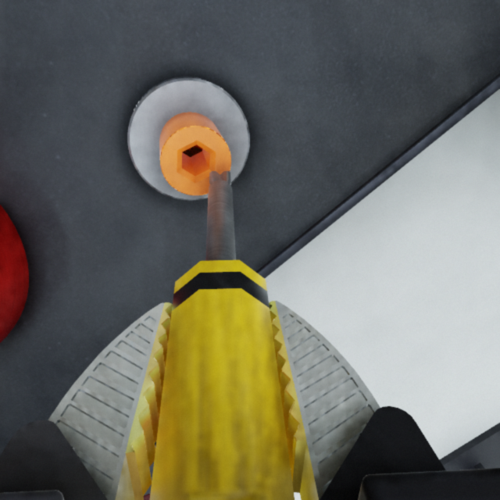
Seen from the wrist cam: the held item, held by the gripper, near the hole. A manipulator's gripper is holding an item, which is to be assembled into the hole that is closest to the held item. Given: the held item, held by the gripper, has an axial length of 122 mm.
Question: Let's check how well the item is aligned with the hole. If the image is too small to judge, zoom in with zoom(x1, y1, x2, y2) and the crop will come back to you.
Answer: zoom(170, 110, 290, 230)
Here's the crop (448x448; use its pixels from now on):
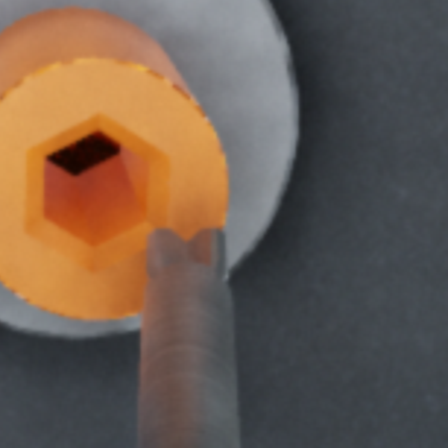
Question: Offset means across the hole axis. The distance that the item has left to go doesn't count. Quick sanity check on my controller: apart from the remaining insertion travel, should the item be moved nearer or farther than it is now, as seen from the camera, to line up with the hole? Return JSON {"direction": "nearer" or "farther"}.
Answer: {"direction": "nearer"}
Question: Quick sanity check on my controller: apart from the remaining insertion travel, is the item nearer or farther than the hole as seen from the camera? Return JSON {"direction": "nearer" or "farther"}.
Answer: {"direction": "farther"}
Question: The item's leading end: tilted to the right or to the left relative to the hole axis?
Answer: Right
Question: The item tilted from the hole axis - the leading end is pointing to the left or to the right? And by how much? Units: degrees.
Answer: Right, 11°
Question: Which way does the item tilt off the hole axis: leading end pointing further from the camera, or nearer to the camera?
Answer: Nearer
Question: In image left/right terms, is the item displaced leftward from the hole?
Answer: No
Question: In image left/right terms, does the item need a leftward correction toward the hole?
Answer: Yes
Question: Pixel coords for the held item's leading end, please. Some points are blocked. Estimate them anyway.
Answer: [187, 253]
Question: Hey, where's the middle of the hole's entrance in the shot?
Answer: [97, 194]
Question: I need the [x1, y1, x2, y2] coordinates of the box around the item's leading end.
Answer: [149, 220, 223, 285]
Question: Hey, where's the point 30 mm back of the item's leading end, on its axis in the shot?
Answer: [188, 414]
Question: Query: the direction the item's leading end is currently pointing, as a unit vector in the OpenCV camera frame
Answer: [-0.06, -0.62, 0.78]
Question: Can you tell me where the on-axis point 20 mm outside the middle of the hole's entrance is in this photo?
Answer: [115, 252]
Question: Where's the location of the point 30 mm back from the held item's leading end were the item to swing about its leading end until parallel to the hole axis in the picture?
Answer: [231, 355]
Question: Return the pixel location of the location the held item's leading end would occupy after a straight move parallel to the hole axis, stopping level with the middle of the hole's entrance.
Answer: [181, 241]
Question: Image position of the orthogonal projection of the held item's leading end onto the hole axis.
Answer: [101, 205]
